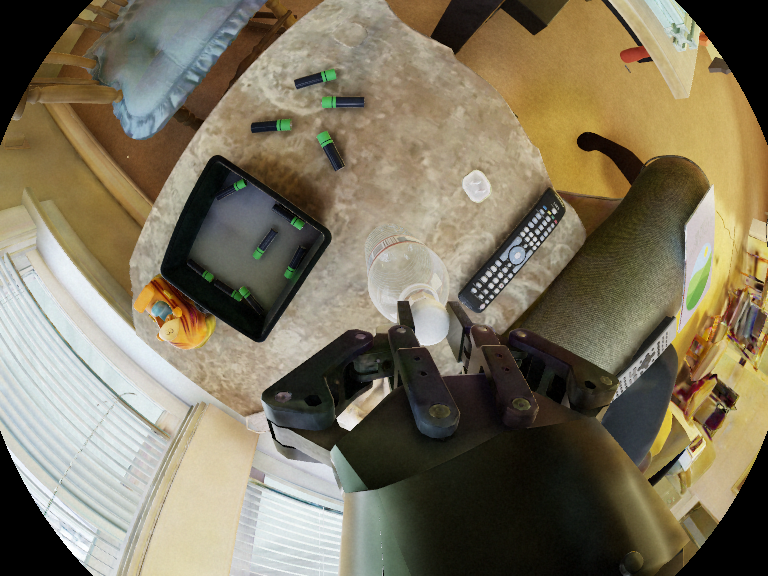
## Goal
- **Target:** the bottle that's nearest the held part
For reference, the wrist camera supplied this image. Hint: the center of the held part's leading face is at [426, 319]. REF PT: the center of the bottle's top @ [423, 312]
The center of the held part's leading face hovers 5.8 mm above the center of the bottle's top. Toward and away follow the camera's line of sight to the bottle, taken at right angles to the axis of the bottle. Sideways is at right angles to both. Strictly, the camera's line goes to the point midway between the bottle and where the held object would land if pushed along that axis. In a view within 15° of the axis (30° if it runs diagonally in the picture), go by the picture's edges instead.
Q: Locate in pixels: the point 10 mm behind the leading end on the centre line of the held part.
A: [429, 325]
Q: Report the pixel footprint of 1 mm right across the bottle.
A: 1.6
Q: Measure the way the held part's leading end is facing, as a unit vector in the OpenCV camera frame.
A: [-0.02, -0.26, 0.97]
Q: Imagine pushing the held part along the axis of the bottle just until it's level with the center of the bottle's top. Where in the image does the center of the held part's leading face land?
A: [424, 315]
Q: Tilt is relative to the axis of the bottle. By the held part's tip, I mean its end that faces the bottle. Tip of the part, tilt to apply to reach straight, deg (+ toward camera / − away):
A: 7°
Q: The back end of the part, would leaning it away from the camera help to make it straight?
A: Yes
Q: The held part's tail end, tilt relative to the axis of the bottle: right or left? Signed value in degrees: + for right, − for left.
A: -1
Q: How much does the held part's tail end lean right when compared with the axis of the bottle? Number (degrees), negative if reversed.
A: -1
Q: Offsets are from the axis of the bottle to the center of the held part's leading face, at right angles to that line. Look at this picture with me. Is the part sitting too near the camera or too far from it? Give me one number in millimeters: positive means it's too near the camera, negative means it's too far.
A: -2 mm
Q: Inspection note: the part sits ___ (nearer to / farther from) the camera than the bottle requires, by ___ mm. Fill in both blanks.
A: Farther from, 2 mm
